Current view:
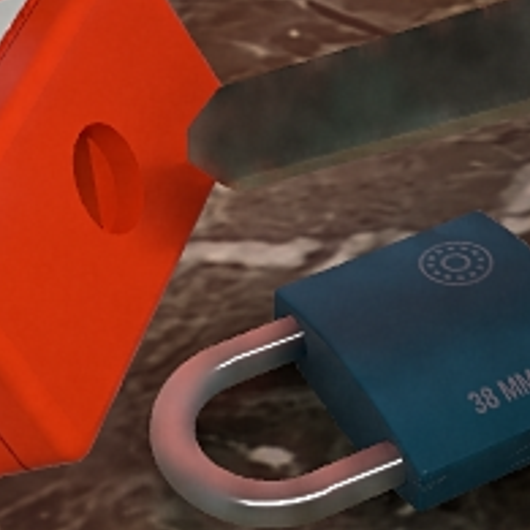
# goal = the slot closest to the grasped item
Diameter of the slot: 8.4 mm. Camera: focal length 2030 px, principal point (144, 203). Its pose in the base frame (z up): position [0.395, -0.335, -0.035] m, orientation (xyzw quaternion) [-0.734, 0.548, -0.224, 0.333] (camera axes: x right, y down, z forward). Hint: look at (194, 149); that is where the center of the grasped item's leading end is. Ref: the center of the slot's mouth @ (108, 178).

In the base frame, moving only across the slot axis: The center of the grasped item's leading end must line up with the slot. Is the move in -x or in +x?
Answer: +x
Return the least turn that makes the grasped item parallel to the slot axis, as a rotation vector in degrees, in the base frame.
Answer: [0, 0, 0]
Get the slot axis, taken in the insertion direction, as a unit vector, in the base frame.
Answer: [0.00, 0.86, -0.51]
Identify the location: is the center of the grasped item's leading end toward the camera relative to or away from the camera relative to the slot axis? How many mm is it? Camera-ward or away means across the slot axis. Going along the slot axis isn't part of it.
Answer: 1.6 mm toward
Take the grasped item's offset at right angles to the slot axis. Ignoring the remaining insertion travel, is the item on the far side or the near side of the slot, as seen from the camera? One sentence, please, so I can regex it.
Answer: It is on the near side.
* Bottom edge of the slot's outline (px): (125, 234)
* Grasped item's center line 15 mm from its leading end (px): (381, 94)
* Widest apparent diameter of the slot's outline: 116 px
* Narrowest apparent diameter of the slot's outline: 66 px
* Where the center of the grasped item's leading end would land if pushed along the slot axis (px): (95, 177)
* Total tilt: 0 degrees
